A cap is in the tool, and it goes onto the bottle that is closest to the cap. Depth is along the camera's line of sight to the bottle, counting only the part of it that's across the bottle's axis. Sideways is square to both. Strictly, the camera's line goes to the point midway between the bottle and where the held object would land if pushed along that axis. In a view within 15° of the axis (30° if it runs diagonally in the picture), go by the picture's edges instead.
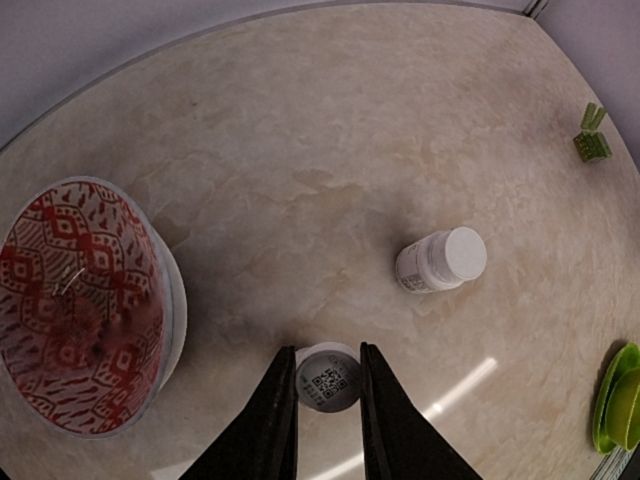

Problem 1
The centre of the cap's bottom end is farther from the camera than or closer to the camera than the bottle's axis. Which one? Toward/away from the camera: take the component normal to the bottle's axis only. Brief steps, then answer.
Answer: Leading end at (330, 373), bottle at (320, 390)
Gap along the axis ≈ 19.5 mm
Pushed straight on, it lands at (322, 364)
Its miss has a component of 21.3 px closer to the camera
Scale that way ≈ 2.04 px/mm
Offset = 21.3 / 2.04 = 10.4 mm
=> closer
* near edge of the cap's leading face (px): (313, 345)
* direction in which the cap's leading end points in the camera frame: [0.05, 0.15, 0.99]
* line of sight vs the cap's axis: 18°
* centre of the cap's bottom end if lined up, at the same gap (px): (327, 403)
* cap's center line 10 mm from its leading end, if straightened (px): (334, 379)
